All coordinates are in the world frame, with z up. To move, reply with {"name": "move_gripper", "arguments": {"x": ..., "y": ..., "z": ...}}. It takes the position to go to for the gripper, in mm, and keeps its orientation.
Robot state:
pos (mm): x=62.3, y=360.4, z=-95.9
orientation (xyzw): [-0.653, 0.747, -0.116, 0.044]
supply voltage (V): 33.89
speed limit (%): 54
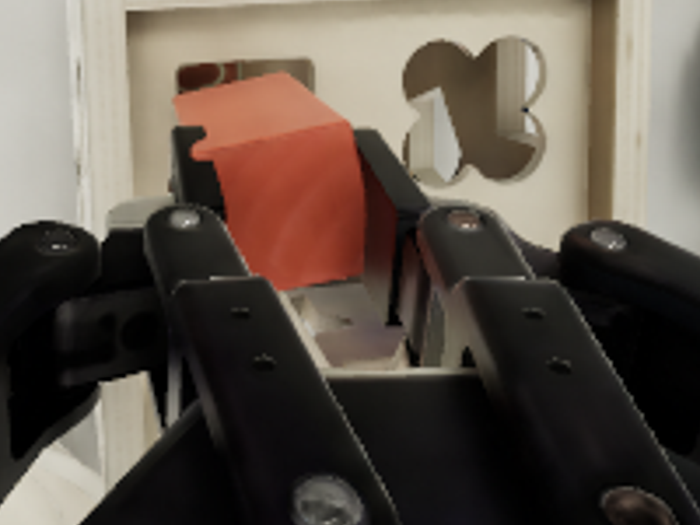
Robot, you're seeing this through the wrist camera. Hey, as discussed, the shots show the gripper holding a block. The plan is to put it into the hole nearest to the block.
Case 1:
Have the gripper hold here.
{"name": "move_gripper", "arguments": {"x": 62.3, "y": 360.4, "z": -95.9}}
